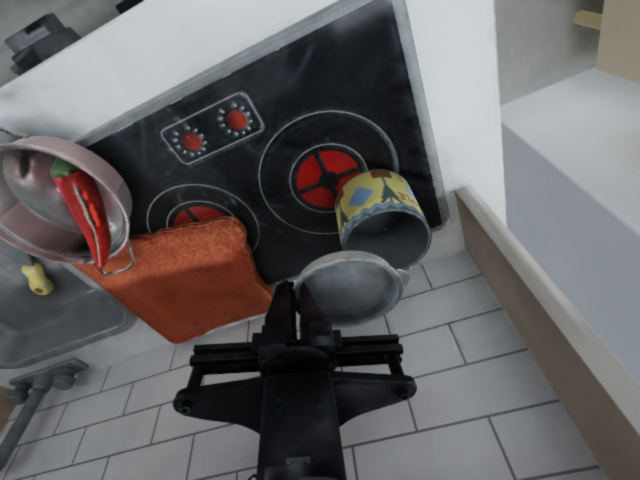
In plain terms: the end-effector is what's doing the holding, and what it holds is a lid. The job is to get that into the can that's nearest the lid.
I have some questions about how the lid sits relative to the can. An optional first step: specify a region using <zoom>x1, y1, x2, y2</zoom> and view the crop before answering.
<zoom>170, 120, 450, 400</zoom>
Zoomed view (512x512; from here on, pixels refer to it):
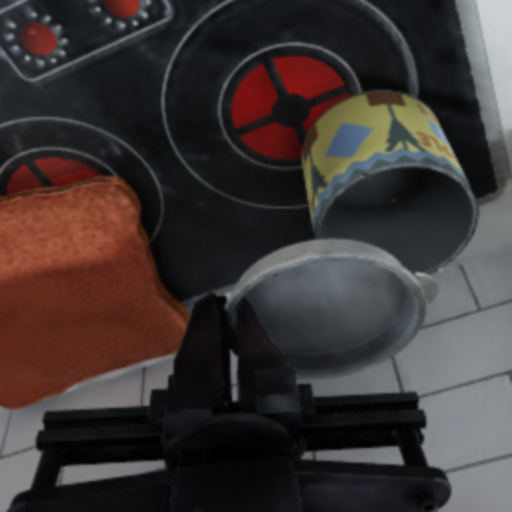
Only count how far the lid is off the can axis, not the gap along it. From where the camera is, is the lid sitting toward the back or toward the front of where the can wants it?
front
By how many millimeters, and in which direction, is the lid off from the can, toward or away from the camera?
15.2 mm toward the camera
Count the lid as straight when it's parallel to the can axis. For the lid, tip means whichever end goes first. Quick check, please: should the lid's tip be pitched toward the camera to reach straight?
No
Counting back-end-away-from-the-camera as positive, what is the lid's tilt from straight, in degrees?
3 degrees
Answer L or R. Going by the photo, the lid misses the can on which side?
L
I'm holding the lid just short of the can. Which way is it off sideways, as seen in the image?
Left.
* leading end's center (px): (320, 300)
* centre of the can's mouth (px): (396, 229)
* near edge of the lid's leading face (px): (300, 241)
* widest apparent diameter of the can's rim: 155 px
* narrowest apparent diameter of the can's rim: 109 px
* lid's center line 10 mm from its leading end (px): (324, 325)
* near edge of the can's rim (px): (385, 169)
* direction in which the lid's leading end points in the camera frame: [-0.07, -0.69, 0.72]
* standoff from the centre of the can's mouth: 39.8 mm
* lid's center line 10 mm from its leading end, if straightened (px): (324, 324)
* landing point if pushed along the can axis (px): (307, 220)
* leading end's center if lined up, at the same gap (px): (422, 307)
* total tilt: 3°
